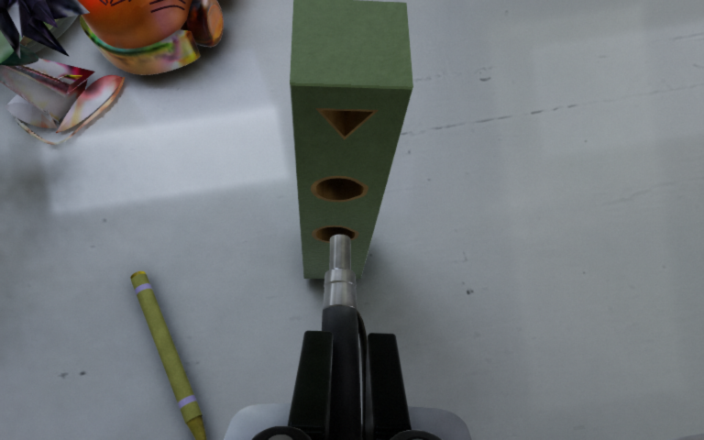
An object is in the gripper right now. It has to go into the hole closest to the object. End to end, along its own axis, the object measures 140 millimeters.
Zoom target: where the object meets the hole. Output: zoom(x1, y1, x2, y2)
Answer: zoom(230, 80, 580, 430)
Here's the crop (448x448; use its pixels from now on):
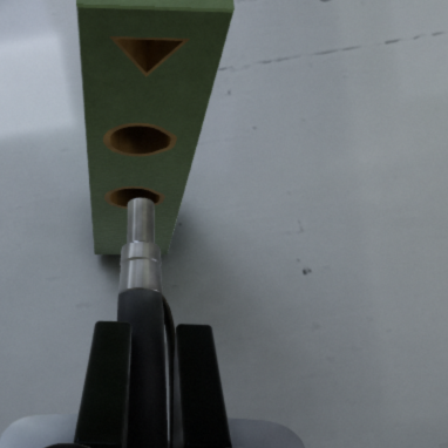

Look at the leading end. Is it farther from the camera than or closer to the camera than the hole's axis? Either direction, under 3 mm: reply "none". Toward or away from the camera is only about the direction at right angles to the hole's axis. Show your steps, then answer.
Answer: Leading end at (140, 202), hole at (140, 140)
Gap along the axis ≈ 21.9 mm
Pushed straight in, it lands at (140, 120)
Its miss has a component of 20.5 px closer to the camera
Scale that way ≈ 1.9 px/mm
Offset = 20.5 / 1.9 = 10.8 mm
Final answer: closer

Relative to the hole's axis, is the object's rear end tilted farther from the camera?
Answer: no

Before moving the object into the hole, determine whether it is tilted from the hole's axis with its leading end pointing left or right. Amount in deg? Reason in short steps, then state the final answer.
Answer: Leading end at (140, 202)
50 mm back along its center line: (140, 434)
If it were straight, that would be at (141, 435)
The difference has a component of 1.8 px left
At about 5.08 px/mm, that's 1.8 / 5.08 = 0.4 mm
Its rear end leans asin(0.4 / 50) = 0° that way
Final answer: 0°
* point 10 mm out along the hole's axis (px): (140, 175)
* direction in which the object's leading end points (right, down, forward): [-0.01, -0.89, 0.46]
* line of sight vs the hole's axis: 62°
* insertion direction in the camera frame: [-0.01, -0.91, 0.41]
